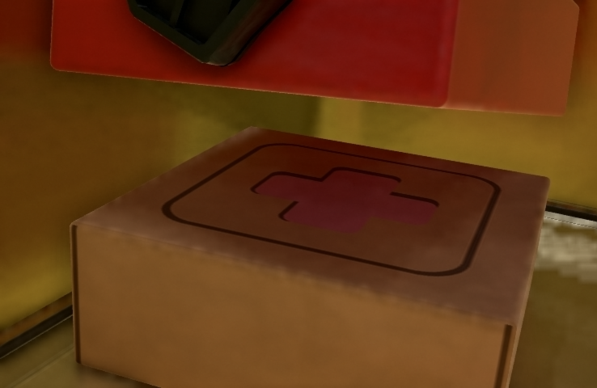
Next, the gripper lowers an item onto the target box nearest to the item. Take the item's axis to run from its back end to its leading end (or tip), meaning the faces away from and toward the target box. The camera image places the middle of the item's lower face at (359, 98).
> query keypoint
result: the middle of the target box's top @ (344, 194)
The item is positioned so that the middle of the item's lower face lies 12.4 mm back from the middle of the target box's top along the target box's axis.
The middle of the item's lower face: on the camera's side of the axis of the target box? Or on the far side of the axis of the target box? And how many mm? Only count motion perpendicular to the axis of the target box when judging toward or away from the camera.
12.9 mm to the far side
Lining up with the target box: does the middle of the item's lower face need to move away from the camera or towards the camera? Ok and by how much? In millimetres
12.9 mm towards
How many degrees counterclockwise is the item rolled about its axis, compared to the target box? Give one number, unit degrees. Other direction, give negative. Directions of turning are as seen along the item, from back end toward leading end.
-7
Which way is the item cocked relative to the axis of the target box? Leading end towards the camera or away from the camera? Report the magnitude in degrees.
13 degrees towards
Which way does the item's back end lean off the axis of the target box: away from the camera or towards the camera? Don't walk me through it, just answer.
away
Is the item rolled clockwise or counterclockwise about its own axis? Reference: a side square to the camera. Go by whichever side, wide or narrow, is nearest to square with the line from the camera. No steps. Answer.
clockwise
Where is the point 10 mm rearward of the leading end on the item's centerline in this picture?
(365, 36)
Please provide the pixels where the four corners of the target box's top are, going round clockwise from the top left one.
(63, 220), (248, 121), (553, 175), (520, 328)
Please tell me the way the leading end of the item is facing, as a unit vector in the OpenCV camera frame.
[-0.09, 0.99, 0.13]
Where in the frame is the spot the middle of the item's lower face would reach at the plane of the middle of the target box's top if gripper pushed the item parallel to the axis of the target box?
(351, 169)
